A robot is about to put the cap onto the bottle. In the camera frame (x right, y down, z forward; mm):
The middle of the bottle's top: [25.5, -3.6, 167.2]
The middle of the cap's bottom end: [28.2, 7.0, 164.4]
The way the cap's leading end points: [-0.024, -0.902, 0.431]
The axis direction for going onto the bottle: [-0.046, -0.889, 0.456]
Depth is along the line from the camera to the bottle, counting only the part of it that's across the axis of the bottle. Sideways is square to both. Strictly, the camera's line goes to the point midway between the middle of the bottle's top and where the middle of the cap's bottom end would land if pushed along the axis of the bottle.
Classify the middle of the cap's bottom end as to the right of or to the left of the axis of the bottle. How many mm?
Right, 1.7 mm
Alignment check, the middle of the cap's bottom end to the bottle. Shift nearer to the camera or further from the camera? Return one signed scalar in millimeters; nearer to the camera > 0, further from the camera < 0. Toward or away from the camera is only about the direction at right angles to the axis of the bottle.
+2.7
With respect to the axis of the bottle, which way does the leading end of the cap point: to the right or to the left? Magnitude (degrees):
Right, 2°
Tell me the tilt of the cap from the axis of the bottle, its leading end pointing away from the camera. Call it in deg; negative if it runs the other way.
-1
